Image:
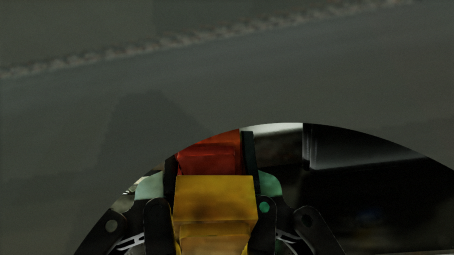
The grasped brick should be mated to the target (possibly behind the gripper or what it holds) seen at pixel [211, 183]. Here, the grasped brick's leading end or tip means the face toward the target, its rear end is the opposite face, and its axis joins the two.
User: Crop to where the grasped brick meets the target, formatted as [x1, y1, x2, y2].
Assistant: [100, 65, 290, 255]
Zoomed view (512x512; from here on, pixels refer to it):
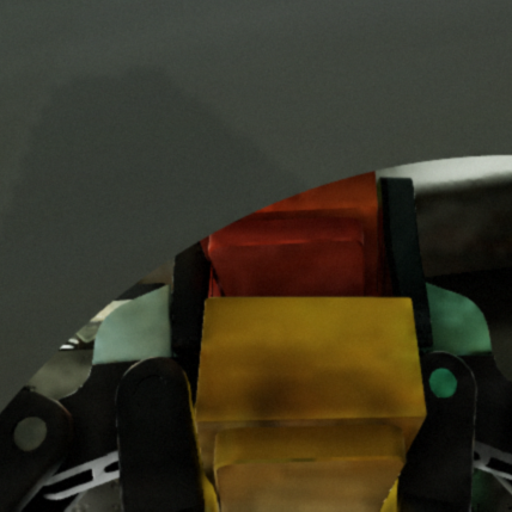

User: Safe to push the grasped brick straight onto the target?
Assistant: Not yet. Twist the grasped brick 8 degrees anticlockwise, as seen from its rear end. Then push it straight on.

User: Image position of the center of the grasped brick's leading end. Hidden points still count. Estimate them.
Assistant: (299, 379)

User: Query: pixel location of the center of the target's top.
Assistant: (299, 319)

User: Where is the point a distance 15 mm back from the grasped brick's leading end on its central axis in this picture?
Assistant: (300, 461)

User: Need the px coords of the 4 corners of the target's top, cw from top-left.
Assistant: (202, 246), (365, 237), (369, 372), (253, 377)

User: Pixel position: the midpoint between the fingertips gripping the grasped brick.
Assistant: (298, 197)

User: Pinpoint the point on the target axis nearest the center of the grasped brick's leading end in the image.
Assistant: (299, 378)

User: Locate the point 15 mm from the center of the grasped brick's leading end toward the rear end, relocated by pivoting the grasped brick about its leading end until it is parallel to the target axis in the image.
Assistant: (298, 462)

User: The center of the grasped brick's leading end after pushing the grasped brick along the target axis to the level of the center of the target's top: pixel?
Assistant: (299, 320)
